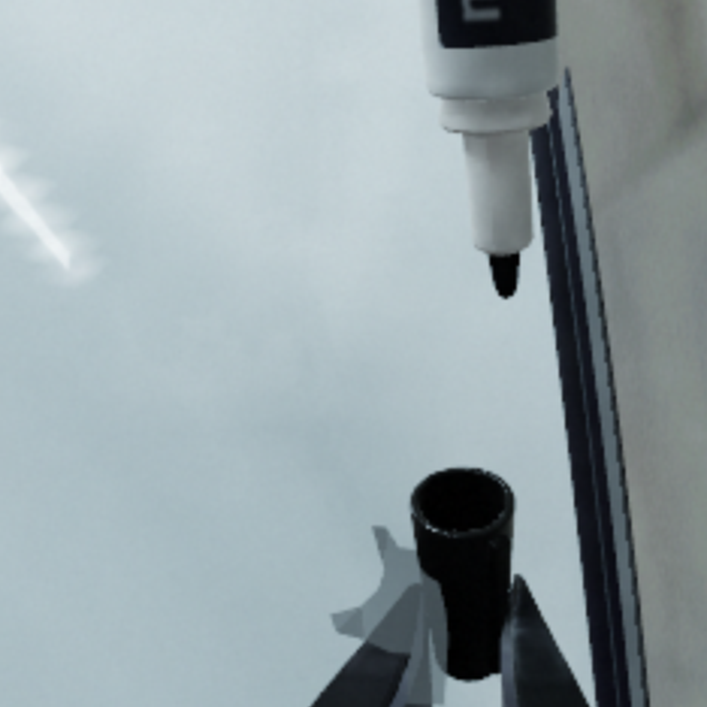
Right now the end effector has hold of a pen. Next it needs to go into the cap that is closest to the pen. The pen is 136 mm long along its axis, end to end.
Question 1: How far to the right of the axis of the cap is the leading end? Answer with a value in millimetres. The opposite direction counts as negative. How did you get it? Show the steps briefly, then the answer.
Leading end at [506, 297], cap at [462, 499]
Gap along the axis ≈ 26.8 mm
Pushed straight in, it lands at [504, 464]
Its miss has a component of 42.6 px to the right
Scale that way ≈ 7.22 px/mm
Offset = 42.6 / 7.22 = 5.9 mm
So: 5.9
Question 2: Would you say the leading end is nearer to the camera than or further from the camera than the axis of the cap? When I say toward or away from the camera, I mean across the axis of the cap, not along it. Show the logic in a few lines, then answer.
Leading end at [506, 297], cap at [462, 499]
Gap along the axis ≈ 26.8 mm
Pushed straight in, it lands at [504, 464]
Its miss has a component of 35.3 px further from the camera
Scale that way ≈ 4.72 px/mm
Offset = 35.3 / 4.72 = 7.5 mm
So: Further
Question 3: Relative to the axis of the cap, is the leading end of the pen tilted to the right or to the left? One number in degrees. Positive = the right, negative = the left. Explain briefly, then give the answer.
Leading end at [506, 297]
30 mm back along its center line: [490, 54]
If it were straight, that would be at [510, 53]
The difference has a component of 19.7 px to the left
At about 9.14 px/mm, that's 19.7 / 9.14 = 2.2 mm
Its back end leans asin(2.2 / 30) = 4° that way, so its leading end points to the right
So: 4
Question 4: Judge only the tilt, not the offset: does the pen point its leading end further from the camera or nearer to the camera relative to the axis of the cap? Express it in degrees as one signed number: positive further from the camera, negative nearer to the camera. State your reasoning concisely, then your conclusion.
If it were straight, the pen would be seen about 63° from end-on
It's seen about 62° from end-on
Its back end leans 63 - 62 = 1° nearer to the camera, so its leading end points further from the camera
So: 1
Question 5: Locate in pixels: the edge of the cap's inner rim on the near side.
[461, 530]
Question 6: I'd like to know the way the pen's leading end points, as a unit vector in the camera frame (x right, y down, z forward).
[0.05, 0.89, 0.45]
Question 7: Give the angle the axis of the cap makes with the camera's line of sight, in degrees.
47
